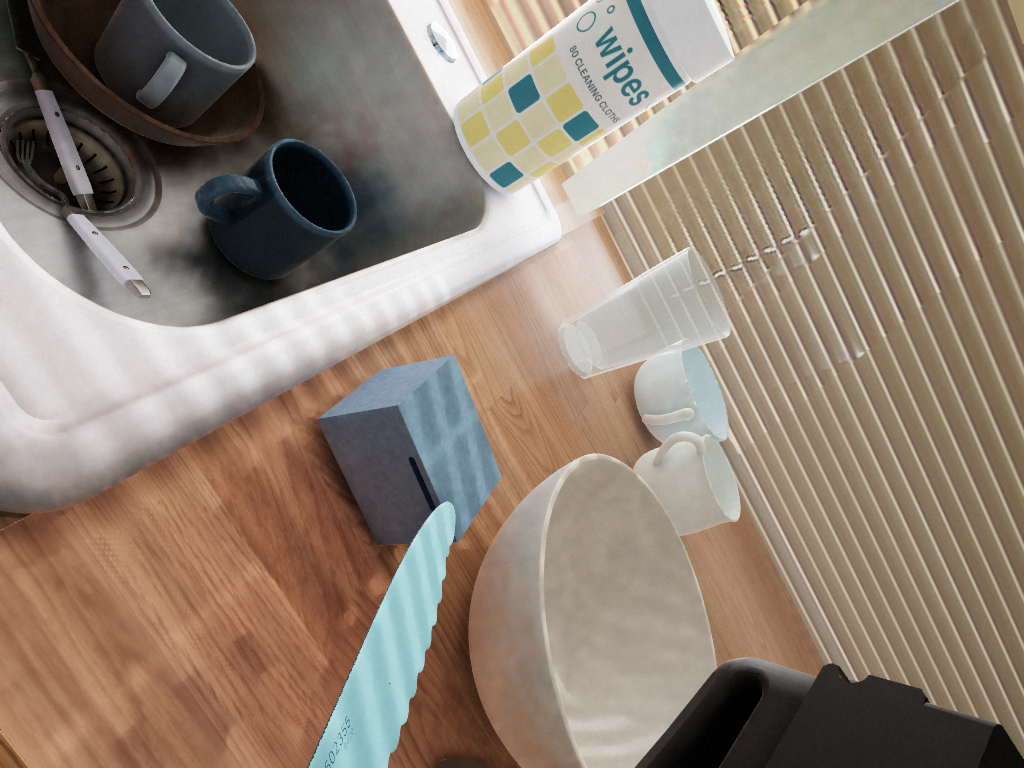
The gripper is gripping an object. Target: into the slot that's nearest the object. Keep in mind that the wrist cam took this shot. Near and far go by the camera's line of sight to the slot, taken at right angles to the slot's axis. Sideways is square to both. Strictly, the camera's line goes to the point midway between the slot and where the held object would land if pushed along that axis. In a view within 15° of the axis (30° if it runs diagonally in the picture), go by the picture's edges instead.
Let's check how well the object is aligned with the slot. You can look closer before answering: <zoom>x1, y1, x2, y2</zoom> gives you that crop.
<zoom>230, 390, 580, 740</zoom>
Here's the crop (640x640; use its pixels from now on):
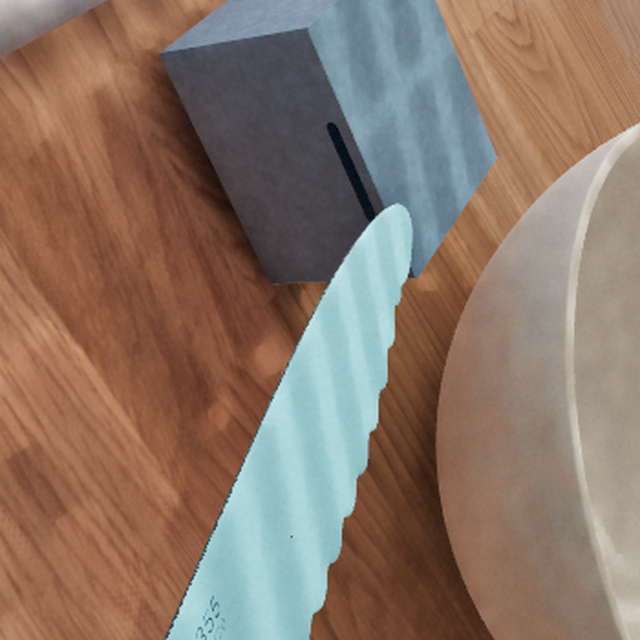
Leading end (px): (408, 217)
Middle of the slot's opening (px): (352, 173)
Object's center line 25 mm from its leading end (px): (383, 273)
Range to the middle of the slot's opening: 29.1 cm
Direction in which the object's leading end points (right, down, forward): [0.14, -0.33, 0.93]
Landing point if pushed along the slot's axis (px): (414, 209)
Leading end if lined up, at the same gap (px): (345, 180)
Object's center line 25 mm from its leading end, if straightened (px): (361, 282)
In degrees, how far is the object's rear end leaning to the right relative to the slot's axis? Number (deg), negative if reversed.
6
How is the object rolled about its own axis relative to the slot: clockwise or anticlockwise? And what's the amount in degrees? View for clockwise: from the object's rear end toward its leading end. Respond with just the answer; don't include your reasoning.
Clockwise, 6 degrees
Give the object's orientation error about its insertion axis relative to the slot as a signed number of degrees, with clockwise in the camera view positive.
6°
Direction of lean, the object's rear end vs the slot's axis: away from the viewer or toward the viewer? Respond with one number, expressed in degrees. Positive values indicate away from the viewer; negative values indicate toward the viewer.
-14
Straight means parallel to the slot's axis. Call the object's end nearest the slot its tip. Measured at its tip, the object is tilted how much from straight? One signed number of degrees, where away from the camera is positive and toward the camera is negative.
+14°
